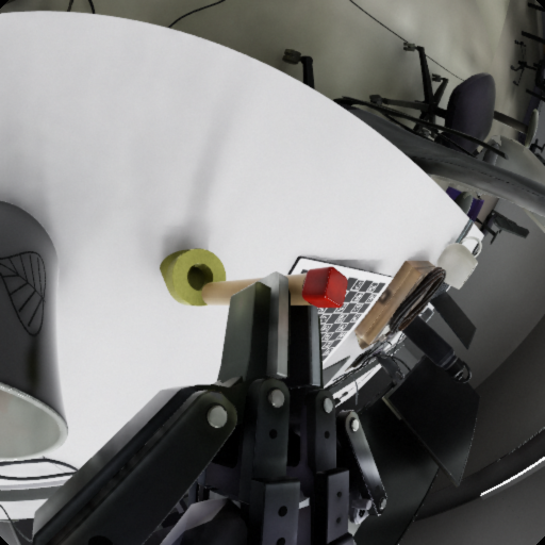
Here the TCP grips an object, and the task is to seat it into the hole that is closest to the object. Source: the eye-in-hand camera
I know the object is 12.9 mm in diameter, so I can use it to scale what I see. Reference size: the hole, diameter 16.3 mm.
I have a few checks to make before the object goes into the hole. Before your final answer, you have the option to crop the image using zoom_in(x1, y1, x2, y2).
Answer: zoom_in(150, 220, 260, 330)
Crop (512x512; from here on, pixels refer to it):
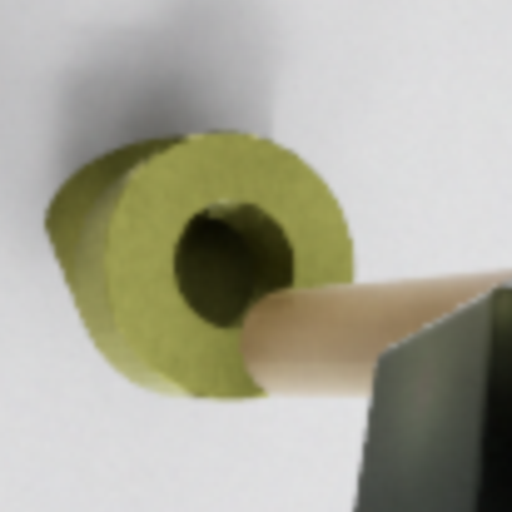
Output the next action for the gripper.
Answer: Swing the object's back end 5° nearer to the camera, pivoting on its leading end. Move the object 1.1 cm toward the top of the picture and 0.2 cm nearer to the camera. Then slide it straight in.
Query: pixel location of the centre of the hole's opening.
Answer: [235, 264]
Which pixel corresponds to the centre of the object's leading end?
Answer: [288, 343]
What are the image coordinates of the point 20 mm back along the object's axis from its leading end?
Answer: [373, 340]
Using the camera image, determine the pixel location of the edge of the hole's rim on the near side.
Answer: [174, 274]
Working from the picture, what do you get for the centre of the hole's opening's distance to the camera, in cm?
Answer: 15.6 cm
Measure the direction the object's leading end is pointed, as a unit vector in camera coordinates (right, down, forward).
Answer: [-0.65, 0.09, 0.76]
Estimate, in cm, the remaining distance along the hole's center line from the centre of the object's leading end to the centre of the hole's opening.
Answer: 0.8 cm
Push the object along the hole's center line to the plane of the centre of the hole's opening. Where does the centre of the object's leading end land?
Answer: [264, 345]
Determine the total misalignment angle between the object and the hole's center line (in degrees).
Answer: 5°
